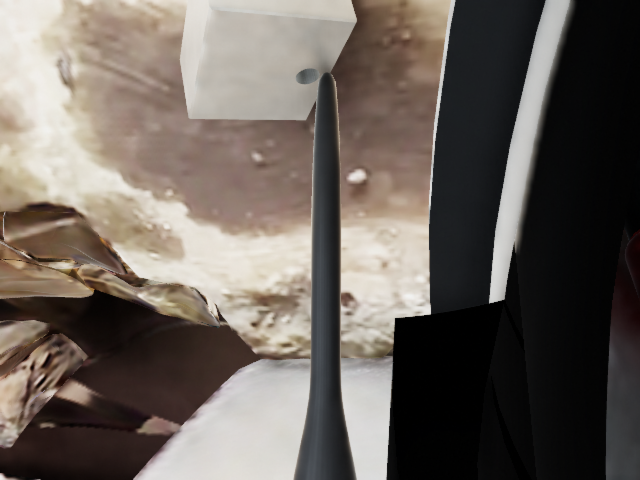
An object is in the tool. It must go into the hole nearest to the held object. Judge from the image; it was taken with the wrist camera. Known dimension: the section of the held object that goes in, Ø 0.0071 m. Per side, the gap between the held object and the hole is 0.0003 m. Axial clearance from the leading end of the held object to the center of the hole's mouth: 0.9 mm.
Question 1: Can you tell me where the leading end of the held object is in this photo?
[327, 76]
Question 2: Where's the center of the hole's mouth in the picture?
[307, 76]
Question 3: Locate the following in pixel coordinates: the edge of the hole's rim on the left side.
[295, 79]
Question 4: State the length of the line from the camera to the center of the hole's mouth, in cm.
17.3 cm
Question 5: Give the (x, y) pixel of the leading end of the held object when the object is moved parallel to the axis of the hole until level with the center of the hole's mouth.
[326, 74]
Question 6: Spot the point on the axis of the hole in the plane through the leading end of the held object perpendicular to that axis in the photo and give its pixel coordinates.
[308, 78]
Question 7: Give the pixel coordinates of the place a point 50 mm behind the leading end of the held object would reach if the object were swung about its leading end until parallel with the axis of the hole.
[364, 220]
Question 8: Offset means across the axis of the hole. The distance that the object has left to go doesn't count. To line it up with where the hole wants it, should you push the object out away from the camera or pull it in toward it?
Pull in
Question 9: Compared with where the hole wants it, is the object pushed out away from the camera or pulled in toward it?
Pushed out
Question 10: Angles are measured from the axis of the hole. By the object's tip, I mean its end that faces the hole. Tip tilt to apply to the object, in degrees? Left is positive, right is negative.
+11°
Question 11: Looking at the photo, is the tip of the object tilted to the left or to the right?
To the right.
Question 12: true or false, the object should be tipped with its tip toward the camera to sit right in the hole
true
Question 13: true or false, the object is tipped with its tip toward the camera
false
